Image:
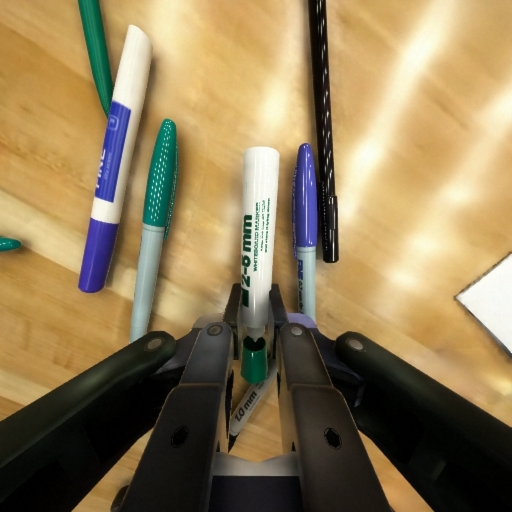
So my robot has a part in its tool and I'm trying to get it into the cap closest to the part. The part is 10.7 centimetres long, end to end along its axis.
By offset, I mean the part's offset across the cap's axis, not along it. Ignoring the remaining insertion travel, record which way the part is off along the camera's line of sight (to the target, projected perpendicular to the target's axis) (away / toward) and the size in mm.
Toward, 1.8 mm
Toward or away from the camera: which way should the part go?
Away from the camera
